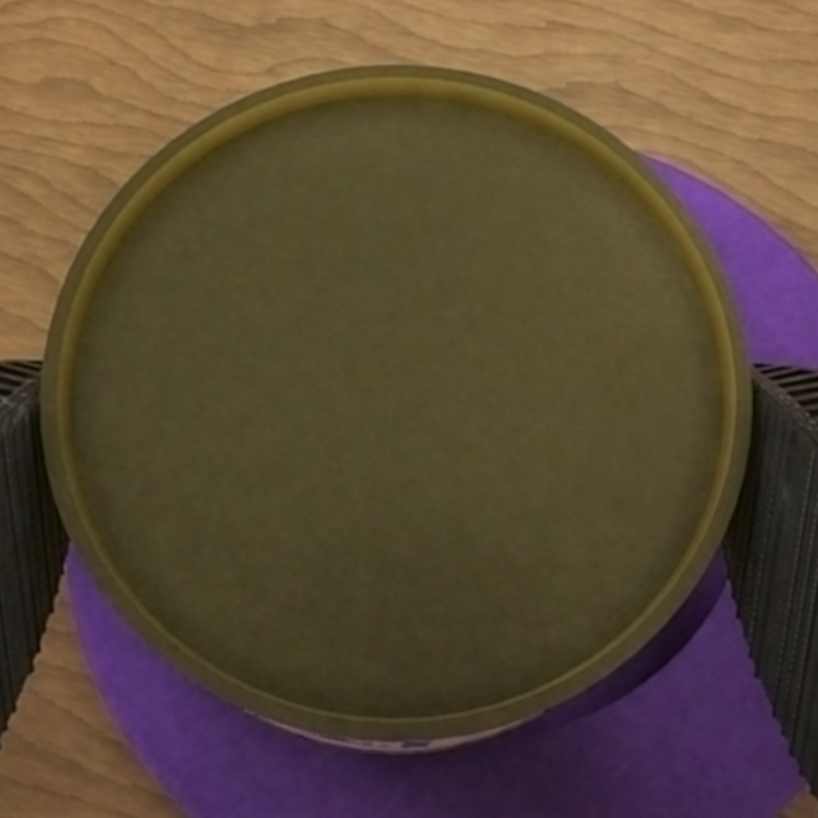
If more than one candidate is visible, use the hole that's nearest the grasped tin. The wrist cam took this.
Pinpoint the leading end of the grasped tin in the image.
(399, 464)
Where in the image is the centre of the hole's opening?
(477, 462)
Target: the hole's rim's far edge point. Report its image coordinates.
(427, 243)
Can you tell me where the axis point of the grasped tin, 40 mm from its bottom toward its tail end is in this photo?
(400, 369)
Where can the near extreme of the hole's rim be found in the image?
(539, 730)
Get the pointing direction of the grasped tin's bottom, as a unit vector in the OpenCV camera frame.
[-0.04, 0.34, 0.94]
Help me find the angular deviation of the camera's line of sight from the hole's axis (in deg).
23 deg
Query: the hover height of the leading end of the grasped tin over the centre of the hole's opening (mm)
11.7 mm
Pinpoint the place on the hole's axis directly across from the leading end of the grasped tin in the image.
(472, 428)
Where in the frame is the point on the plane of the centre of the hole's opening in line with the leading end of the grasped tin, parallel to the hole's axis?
(408, 496)
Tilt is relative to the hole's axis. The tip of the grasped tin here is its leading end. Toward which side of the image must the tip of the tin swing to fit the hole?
Right
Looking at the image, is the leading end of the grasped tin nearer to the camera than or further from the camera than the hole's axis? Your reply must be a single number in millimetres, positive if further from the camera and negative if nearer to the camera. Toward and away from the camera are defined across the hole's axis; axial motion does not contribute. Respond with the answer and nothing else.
-2.9
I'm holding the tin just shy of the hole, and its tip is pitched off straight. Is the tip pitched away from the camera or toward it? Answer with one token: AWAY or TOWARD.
AWAY
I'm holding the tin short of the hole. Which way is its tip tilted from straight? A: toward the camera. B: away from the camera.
B
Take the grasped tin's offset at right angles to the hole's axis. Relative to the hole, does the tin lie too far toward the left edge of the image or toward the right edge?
It lies too far toward the left edge.
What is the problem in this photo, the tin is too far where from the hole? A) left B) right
A
